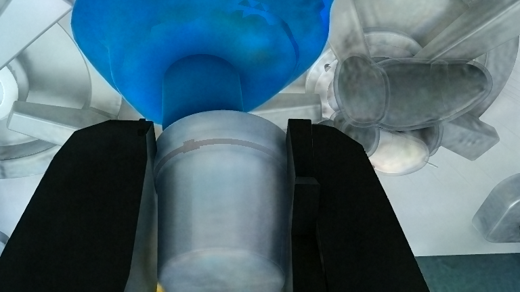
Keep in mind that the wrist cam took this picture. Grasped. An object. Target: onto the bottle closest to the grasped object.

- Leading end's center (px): x=225, y=157
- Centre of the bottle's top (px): x=203, y=128
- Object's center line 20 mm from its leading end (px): x=222, y=259
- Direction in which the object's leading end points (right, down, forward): [-0.02, -0.76, 0.65]
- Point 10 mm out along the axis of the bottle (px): x=205, y=171
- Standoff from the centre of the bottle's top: 8.5 mm
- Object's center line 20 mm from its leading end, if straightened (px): x=232, y=259
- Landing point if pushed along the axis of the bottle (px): x=222, y=122
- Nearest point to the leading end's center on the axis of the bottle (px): x=205, y=164
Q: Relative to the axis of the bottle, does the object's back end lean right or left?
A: Left
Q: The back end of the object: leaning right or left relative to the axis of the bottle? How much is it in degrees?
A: Left, 4 deg
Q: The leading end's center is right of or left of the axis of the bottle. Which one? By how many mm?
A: Right, 3.5 mm
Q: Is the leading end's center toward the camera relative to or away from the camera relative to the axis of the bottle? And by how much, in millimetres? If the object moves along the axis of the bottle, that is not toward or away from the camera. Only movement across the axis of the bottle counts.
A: Toward, 1.6 mm
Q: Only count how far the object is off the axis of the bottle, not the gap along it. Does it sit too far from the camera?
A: No.
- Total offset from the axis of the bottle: 3.8 mm
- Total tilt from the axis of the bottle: 4 deg
